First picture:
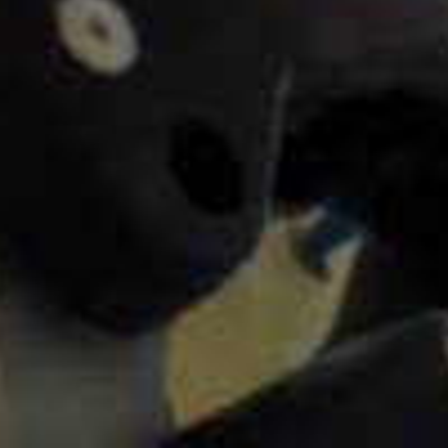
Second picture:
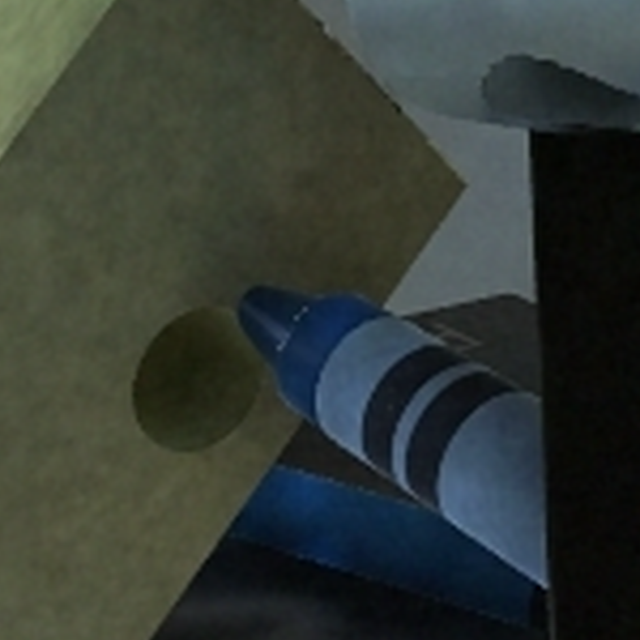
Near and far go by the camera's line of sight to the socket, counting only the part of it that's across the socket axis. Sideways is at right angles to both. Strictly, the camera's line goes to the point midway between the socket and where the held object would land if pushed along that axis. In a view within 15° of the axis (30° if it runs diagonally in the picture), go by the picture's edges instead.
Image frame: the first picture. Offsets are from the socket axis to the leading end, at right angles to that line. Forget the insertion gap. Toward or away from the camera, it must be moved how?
Away from the camera

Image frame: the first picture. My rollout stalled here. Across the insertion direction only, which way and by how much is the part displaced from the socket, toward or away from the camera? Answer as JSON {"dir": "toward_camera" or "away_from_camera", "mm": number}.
{"dir": "toward_camera", "mm": 6.0}

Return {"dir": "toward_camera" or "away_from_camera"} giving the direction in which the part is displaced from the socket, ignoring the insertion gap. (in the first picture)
{"dir": "toward_camera"}
